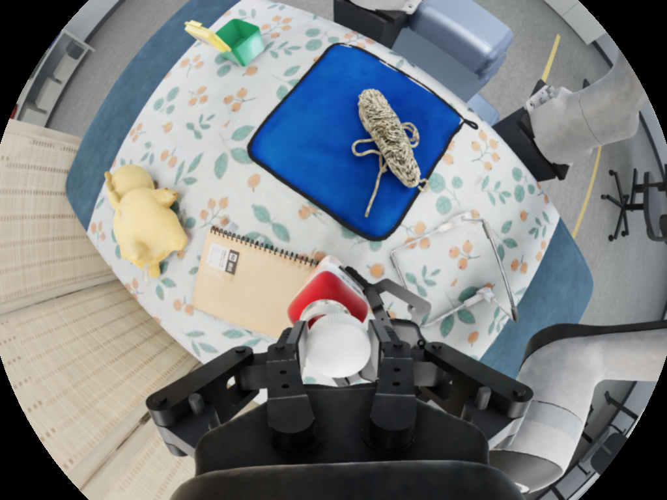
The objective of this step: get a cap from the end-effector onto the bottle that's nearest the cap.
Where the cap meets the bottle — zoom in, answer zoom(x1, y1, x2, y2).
zoom(280, 280, 400, 400)
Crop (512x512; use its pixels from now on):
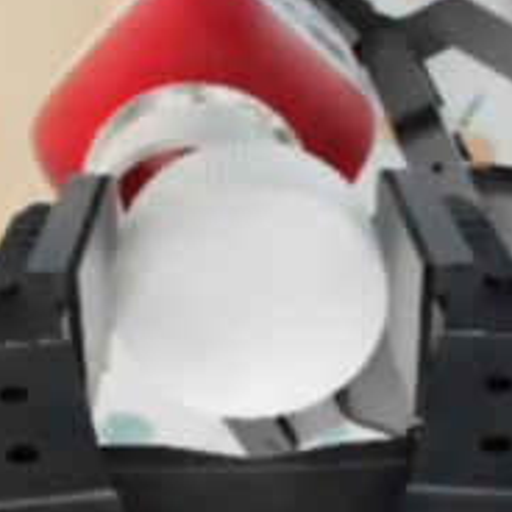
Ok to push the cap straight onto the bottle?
Not yet. Shift the cap 9 mm to the left and 3 mm toward the viewer. Then push it straight on.
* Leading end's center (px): (247, 259)
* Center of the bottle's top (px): (191, 233)
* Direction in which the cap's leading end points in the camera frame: [0.01, -0.07, 1.00]
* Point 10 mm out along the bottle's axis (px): (188, 260)
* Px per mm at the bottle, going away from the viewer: 5.6
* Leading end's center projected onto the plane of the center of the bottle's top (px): (247, 249)
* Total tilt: 0 degrees
